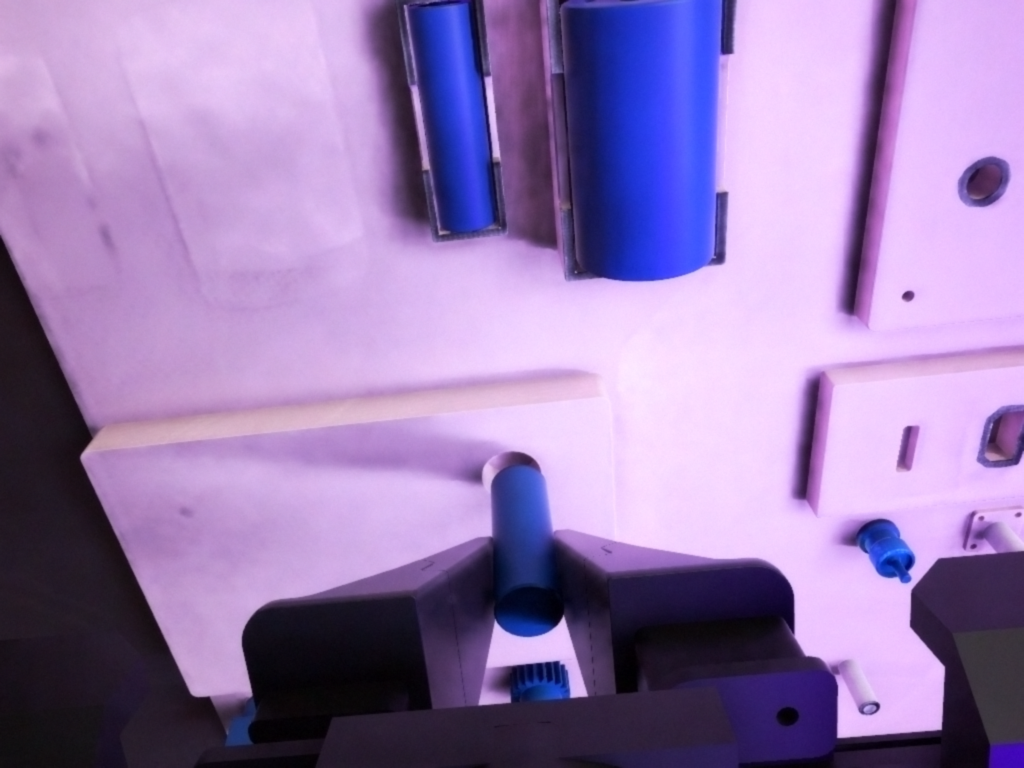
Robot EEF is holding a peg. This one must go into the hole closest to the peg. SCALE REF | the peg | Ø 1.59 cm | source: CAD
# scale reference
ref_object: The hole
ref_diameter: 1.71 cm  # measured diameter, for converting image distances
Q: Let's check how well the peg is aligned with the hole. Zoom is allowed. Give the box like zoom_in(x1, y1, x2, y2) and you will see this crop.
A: zoom_in(350, 360, 680, 690)
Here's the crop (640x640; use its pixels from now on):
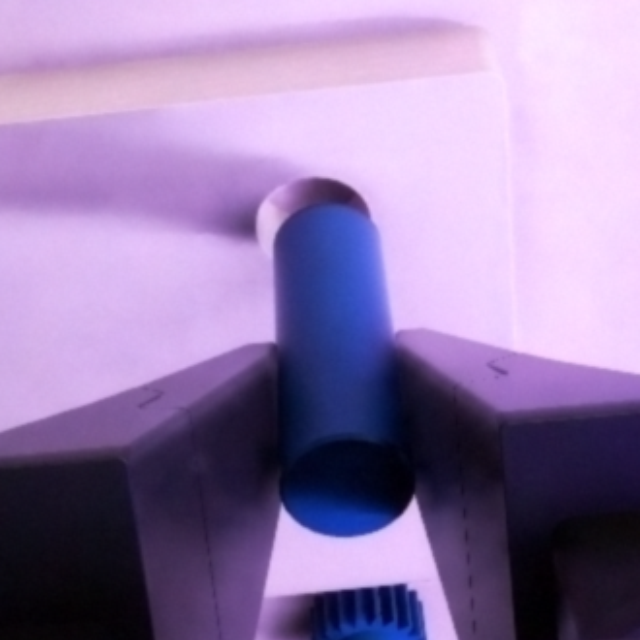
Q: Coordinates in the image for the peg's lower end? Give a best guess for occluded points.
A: (327, 247)
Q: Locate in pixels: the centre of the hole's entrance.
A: (313, 224)
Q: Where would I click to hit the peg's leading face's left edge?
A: (272, 251)
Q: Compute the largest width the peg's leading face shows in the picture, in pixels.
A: 109 px
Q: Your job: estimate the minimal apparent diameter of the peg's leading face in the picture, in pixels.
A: 91 px
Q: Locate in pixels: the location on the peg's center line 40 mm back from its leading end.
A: (343, 433)
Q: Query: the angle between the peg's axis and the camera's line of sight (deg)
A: 34.2°
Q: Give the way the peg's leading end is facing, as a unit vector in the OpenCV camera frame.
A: [-0.04, -0.45, 0.89]
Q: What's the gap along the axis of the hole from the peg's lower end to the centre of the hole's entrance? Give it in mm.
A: 9.4 mm
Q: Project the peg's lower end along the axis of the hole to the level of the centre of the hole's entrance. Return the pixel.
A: (324, 208)
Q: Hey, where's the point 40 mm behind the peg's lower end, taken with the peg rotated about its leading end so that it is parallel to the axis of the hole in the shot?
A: (343, 450)
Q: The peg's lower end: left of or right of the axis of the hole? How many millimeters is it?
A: Right, 1.8 mm
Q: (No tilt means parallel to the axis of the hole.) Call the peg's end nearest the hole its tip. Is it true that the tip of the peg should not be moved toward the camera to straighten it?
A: No
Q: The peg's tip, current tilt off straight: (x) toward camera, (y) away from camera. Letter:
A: y
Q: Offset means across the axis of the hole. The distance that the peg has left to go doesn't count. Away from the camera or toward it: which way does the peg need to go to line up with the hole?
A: away
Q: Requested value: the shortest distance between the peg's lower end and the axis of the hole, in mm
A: 3.4 mm
